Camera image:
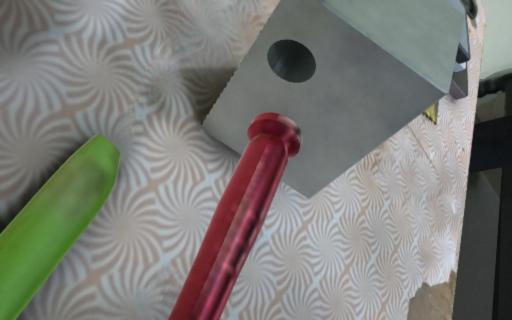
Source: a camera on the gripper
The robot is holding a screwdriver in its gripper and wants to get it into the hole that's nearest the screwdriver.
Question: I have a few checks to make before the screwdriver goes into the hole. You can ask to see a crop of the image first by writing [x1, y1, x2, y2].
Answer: [90, 0, 390, 300]
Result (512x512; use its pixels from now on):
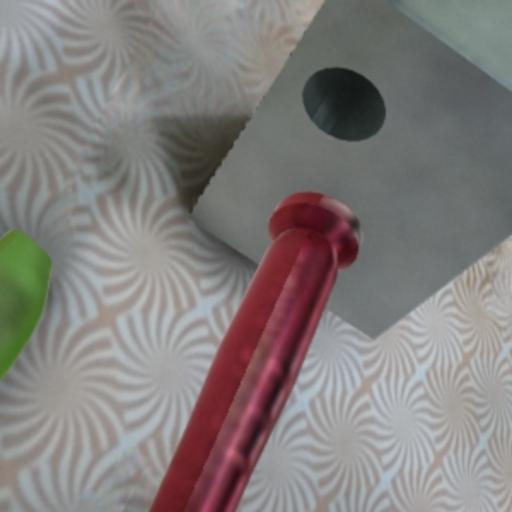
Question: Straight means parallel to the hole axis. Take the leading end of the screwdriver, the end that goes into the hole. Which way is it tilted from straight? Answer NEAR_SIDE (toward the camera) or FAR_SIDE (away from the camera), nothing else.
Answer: FAR_SIDE
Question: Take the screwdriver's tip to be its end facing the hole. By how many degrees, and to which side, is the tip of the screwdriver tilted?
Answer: 2° to the left
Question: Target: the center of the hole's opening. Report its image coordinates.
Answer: (343, 105)
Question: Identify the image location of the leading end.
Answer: (319, 223)
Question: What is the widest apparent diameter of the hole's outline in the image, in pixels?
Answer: 88
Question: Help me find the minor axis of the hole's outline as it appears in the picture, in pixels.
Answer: 68
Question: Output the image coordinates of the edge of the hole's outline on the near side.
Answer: (359, 73)
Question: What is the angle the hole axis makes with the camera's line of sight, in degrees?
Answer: 41
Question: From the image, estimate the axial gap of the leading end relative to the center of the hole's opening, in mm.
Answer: 25.5
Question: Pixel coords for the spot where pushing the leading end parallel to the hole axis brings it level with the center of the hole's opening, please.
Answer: (373, 119)
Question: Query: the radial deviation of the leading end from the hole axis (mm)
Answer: 5.5
